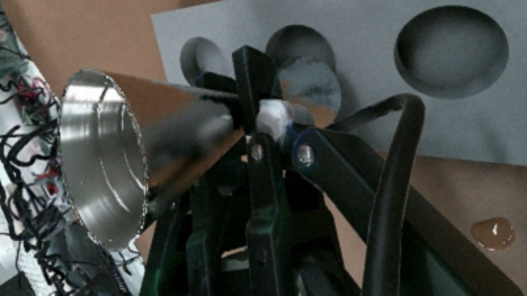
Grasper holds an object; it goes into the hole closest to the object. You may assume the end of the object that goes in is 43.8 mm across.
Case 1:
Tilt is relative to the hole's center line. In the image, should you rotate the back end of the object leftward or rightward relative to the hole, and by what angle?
Rightward, 8°
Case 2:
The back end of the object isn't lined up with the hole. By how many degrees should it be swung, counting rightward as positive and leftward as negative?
+8°
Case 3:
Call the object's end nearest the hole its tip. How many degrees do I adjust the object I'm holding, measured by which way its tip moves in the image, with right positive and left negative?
-8°
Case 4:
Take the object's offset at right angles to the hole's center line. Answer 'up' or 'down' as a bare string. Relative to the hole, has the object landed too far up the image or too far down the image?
down
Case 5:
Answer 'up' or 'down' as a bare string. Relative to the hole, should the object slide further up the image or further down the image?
up
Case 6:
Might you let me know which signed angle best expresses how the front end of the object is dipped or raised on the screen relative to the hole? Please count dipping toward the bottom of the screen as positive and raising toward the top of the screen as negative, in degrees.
+11°
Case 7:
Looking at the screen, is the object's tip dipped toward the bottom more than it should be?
Yes
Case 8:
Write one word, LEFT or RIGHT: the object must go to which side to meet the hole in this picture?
LEFT
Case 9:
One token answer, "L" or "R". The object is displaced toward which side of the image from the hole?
R
